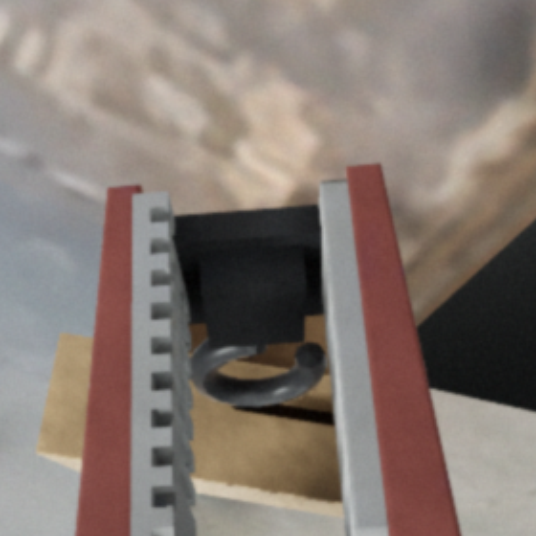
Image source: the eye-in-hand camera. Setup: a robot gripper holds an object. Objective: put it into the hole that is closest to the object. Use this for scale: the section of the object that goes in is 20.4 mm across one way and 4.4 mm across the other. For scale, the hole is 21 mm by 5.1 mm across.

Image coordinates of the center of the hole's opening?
(290, 402)
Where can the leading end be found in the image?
(258, 399)
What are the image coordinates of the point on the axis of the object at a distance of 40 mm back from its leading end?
(250, 247)
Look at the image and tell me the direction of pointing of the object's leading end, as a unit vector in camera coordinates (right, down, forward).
[0.07, 0.49, 0.87]
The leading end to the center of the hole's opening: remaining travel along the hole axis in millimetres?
Unclear from nearly end-on: probably 0 to 12 mm. A look from the side would help.
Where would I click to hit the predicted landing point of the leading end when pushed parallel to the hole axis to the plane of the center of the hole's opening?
(258, 404)
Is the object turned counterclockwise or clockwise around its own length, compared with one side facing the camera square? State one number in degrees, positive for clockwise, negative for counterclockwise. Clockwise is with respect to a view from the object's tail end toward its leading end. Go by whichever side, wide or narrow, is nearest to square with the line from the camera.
-1
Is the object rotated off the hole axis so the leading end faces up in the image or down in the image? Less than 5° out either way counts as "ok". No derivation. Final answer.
down
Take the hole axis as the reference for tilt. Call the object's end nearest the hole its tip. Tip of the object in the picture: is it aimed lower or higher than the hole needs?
lower
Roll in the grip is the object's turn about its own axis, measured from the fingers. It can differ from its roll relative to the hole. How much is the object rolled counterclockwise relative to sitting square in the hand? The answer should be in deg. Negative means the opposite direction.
1
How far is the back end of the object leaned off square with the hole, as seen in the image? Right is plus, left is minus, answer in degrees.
-2°
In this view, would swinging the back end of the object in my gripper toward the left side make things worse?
Yes
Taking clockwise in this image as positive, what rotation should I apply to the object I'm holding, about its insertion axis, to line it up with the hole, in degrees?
+13°
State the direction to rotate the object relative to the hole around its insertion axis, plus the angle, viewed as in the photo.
clockwise, 13°
